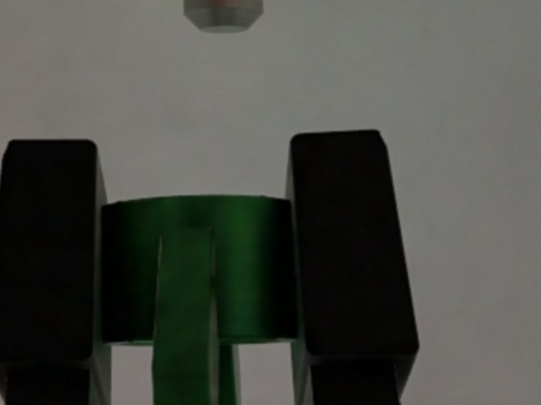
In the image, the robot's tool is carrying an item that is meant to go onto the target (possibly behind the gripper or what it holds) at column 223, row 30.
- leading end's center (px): [197, 207]
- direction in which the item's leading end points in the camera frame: [-0.02, -0.95, 0.30]
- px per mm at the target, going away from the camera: 2.1
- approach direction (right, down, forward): [0.02, -0.98, 0.21]

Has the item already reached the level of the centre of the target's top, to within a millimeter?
no
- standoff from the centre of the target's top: 15.3 mm
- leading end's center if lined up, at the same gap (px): [222, 208]
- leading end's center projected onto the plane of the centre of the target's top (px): [199, 28]

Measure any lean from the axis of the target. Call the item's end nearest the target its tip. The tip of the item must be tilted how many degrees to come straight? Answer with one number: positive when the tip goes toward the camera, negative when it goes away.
+5°

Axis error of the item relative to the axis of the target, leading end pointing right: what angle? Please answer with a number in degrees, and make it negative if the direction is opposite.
-2

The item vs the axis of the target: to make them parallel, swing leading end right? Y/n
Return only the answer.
yes
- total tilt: 6°
